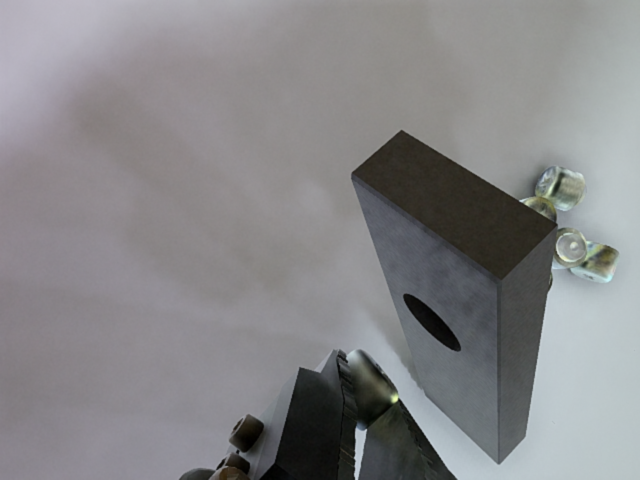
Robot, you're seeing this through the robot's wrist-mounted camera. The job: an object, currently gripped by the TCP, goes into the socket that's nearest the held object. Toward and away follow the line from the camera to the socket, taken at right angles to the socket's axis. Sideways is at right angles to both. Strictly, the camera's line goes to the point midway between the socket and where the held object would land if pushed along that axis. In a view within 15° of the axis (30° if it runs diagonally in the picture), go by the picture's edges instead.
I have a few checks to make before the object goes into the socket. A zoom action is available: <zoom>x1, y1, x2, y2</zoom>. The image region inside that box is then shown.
<zoom>320, 250, 480, 410</zoom>
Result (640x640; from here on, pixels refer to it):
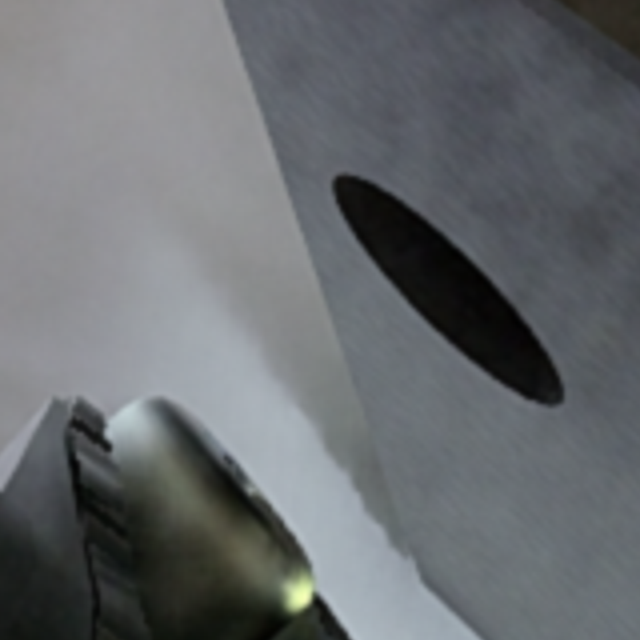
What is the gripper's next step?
Tilt the object's tail end 4° toward the bottom of the picture and 11° toward the viewer, pivoting on its leading end. Move the object 3.1 mm toward the viewer. Then push it straight in.
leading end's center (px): (245, 481)
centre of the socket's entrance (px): (444, 290)
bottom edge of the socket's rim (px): (559, 405)
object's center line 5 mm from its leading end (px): (177, 538)
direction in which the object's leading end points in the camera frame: [0.76, -0.65, 0.00]
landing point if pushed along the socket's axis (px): (434, 297)
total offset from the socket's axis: 3.1 mm
